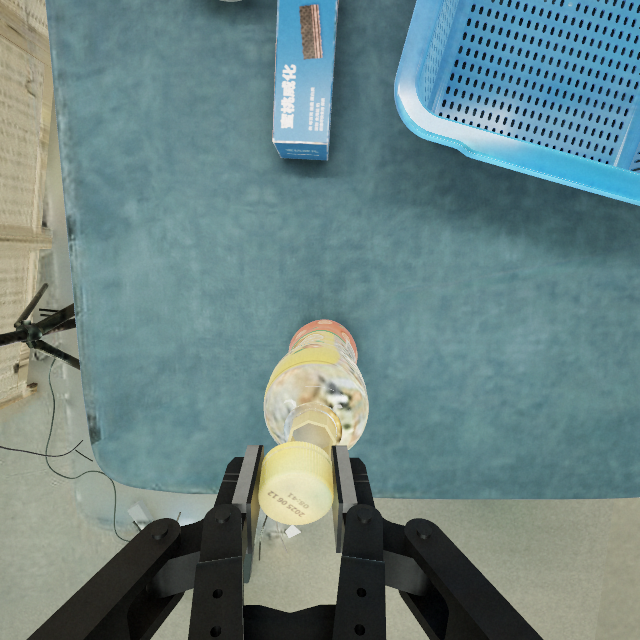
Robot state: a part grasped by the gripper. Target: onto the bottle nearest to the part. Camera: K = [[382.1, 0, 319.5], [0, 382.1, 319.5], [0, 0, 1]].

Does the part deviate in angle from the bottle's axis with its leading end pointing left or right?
Left

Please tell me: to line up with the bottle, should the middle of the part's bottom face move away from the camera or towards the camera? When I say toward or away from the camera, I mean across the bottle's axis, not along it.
Away

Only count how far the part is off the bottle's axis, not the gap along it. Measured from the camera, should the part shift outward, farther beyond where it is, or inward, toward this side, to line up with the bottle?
Outward

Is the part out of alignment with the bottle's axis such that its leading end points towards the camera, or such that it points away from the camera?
Towards

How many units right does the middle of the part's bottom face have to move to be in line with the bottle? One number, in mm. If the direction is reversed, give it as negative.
4.6

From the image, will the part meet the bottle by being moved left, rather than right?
No
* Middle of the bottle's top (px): (311, 443)
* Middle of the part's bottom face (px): (297, 468)
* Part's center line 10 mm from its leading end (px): (296, 487)
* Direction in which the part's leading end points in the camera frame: [-0.02, -0.42, 0.91]
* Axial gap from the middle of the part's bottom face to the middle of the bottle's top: 28.0 mm
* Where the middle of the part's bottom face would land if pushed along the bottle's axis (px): (302, 438)
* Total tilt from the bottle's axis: 17 degrees
